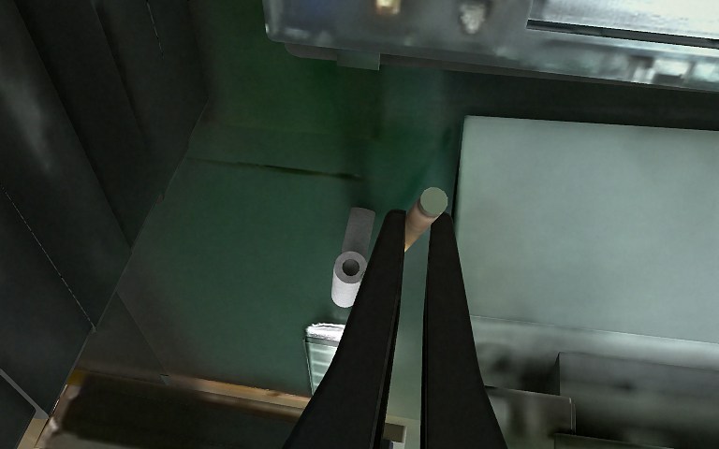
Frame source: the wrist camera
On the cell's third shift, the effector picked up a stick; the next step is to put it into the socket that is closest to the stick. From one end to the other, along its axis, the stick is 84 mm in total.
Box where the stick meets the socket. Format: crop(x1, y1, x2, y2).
crop(290, 220, 400, 330)
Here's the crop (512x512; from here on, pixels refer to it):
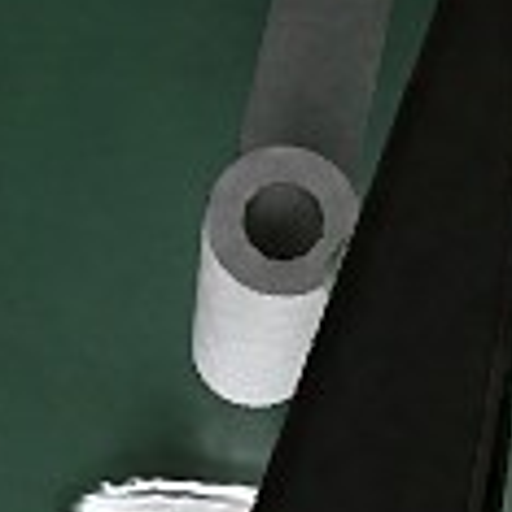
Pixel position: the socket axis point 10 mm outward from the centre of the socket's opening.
[290, 188]
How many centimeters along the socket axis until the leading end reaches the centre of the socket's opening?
Hard to tell from nearly end-on: roughly 0.80 to 2.90 cm. A look from the side would settle it.
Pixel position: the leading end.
[358, 280]
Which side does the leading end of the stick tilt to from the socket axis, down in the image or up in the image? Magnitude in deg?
Hard to tell from this view: somewhere between 12 deg up and 56 deg down. I'd look again from closer, or from another side.
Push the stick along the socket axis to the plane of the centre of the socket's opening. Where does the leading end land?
[345, 315]
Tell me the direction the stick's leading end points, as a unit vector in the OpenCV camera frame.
[-0.12, 0.25, 0.96]
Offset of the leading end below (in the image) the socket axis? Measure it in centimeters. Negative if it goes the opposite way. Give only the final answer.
0.65
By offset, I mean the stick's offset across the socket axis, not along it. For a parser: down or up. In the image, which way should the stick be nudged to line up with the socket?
up
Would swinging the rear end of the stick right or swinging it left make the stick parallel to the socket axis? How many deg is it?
Hard to tell from this view: probably between 25 deg left and 43 deg right. A closer look or another angle would help.
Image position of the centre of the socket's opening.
[283, 221]
